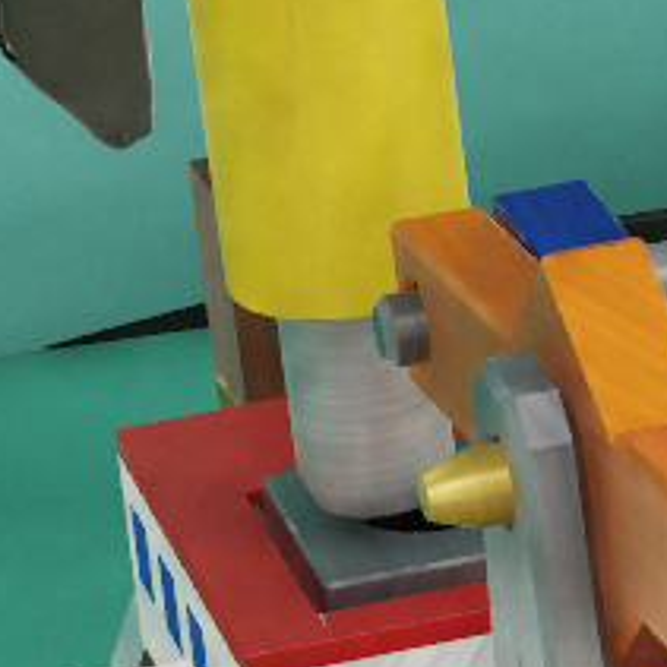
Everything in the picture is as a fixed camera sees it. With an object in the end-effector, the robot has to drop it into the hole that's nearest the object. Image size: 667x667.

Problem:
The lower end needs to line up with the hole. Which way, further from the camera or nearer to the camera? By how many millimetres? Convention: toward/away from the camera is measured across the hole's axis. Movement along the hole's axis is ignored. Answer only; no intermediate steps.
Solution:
further, 1.4 mm
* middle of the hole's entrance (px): (430, 498)
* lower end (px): (379, 489)
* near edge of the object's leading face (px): (383, 519)
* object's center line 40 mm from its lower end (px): (324, 70)
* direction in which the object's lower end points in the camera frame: [0.14, 0.93, 0.34]
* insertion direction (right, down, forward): [0.12, 0.93, 0.34]
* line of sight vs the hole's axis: 66°
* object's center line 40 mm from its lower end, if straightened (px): (331, 68)
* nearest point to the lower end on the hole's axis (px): (428, 477)
